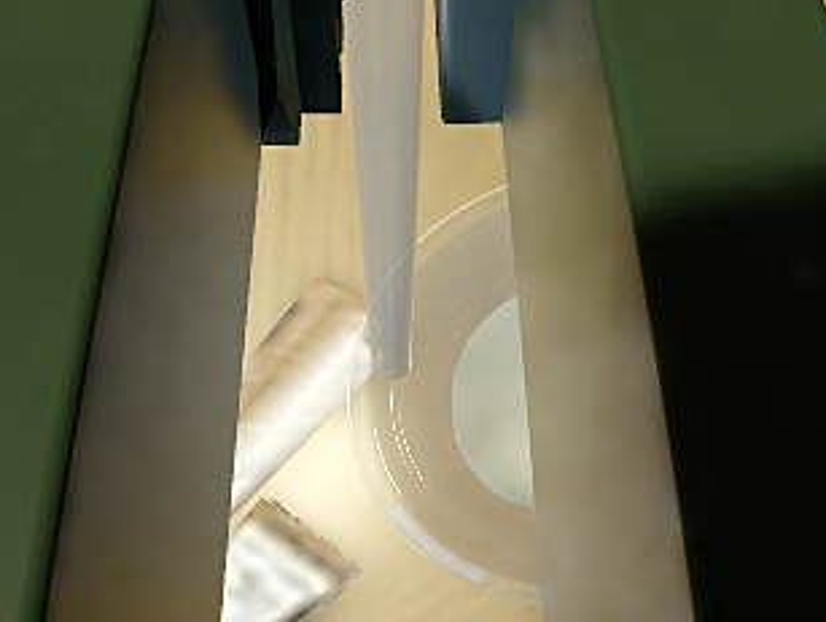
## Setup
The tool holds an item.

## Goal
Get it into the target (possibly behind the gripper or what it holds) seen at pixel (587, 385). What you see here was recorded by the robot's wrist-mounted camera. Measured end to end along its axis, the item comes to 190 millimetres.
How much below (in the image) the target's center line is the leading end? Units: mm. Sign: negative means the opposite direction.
-6.8
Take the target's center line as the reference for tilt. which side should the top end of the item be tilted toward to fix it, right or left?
left
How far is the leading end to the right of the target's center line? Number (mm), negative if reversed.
-35.4
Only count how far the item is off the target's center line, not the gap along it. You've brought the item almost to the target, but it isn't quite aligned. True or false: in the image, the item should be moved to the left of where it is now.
False
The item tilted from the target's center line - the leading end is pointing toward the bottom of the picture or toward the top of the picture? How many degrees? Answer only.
10° down
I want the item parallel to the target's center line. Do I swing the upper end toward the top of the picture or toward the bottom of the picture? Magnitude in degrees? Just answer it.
10° down
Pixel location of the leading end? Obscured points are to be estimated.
[391, 362]
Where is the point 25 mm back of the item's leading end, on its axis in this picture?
[390, 328]
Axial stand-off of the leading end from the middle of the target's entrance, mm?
Hard to tell from nearly end-on: roughly 0 to 14 mm. A look from the side would help.
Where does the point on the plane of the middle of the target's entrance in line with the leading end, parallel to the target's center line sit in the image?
[396, 365]
